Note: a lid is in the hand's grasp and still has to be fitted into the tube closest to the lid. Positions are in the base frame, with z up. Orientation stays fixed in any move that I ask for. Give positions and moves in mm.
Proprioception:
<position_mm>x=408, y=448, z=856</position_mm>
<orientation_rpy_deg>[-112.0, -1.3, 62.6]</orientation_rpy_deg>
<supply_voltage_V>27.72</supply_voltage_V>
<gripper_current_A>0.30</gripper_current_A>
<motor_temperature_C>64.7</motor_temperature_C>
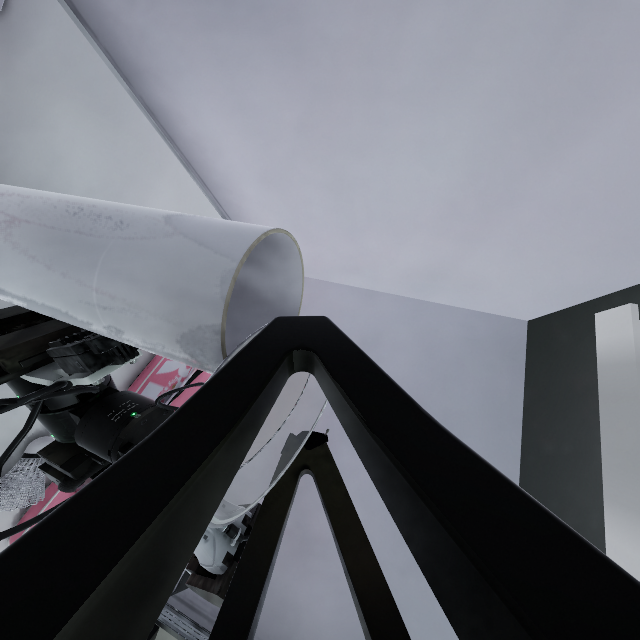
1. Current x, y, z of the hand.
x=408, y=448, z=856
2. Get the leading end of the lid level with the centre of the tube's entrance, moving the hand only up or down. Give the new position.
x=408, y=448, z=846
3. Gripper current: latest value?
0.30 A
